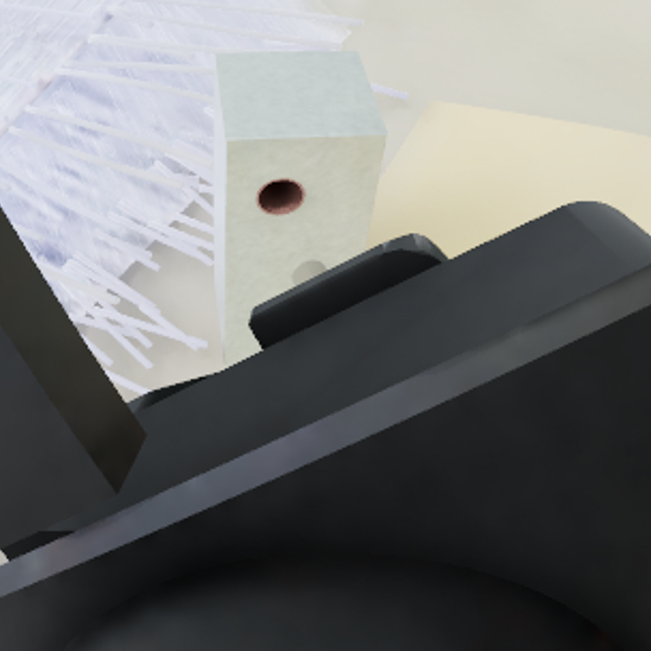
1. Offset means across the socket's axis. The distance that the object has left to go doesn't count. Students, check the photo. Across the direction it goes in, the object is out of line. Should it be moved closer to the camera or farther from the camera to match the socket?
Farther
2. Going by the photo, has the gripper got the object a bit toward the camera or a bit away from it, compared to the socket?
A bit toward the camera, 3.1 mm.
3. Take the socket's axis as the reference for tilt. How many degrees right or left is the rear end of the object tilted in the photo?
13° right.
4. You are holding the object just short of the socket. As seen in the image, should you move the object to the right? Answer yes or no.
No
